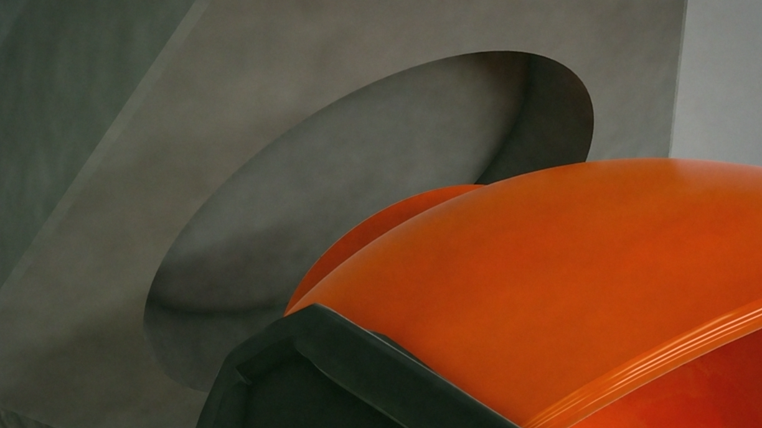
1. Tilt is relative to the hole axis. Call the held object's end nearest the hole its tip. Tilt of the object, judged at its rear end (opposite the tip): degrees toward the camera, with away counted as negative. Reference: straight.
13.4°
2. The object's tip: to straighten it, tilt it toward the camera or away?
Toward, by 13.4°.
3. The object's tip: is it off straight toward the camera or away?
Away, by 13.4°.
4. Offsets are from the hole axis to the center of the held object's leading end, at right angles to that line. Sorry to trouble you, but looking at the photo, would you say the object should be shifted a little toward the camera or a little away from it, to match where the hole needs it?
away
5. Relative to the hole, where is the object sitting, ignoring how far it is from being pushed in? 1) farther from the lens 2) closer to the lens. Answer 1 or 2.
2
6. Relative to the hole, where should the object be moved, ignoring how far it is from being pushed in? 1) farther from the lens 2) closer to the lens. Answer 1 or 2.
1
